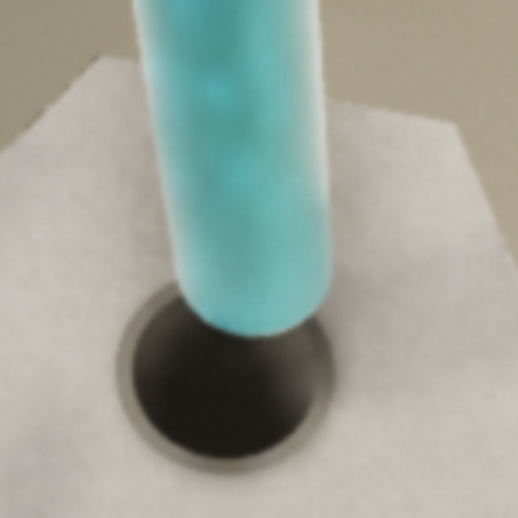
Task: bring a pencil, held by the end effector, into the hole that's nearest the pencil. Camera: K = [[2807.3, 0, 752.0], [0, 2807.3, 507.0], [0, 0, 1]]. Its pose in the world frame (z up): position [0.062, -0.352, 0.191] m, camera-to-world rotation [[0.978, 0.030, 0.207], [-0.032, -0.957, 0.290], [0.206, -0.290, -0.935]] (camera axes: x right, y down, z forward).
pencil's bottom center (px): (255, 278)
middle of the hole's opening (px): (225, 371)
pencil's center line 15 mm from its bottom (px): (236, 99)
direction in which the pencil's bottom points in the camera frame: [-0.11, 0.43, 0.90]
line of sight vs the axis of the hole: 20°
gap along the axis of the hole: 9 mm
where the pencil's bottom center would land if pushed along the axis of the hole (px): (248, 344)
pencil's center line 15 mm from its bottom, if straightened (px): (270, 146)
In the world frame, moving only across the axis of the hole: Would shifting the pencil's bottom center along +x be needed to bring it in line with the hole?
no
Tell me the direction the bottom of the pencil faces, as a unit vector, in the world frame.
[0.10, -0.14, -0.98]
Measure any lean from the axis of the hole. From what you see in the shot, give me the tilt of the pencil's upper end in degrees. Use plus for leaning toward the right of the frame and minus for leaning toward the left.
-6°
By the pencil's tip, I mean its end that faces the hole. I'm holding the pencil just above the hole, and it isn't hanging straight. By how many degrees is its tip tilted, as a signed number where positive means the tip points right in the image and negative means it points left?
6°
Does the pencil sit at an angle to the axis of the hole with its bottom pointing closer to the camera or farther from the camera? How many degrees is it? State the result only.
closer, 8°
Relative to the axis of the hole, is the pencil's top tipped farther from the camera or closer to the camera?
farther
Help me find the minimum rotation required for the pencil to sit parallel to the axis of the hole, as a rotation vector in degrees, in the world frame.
[8, 5, 0]
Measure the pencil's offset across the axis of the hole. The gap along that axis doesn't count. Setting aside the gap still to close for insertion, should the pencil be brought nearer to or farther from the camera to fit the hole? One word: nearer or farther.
nearer
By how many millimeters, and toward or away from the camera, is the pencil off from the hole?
2 mm away from the camera.
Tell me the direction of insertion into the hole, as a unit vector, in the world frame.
[0.00, 0.00, -1.00]
